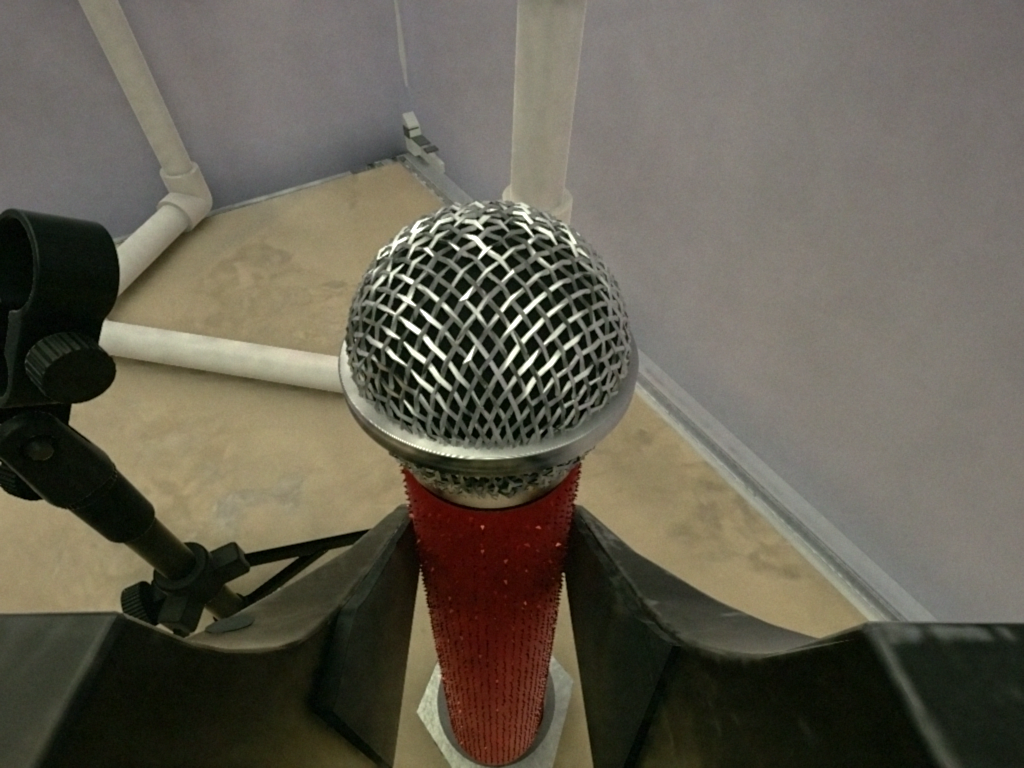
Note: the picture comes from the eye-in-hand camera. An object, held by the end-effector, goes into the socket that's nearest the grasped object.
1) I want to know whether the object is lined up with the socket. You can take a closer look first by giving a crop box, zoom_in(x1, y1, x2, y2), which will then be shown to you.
zoom_in(350, 518, 600, 768)
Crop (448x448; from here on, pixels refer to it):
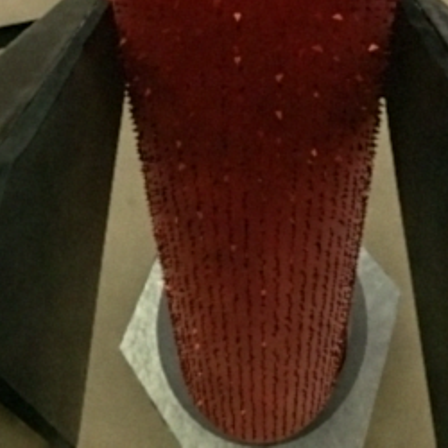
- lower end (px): [261, 351]
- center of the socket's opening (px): [262, 319]
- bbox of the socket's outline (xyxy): [173, 224, 350, 425]
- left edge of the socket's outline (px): [173, 319]
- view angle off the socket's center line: 11°
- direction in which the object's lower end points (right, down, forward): [-0.02, 0.73, 0.69]
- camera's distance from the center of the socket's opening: 28.5 cm
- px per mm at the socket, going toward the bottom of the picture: 4.5
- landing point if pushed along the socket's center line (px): [261, 354]
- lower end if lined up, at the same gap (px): [262, 316]
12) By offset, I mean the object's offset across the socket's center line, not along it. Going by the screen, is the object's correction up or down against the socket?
The correction is up on the screen.
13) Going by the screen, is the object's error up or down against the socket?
The error is down on the screen.
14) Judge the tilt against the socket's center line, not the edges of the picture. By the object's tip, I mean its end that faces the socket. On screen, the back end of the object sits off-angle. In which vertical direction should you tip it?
Down
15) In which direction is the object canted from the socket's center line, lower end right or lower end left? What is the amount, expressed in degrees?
0°
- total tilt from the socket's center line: 6°
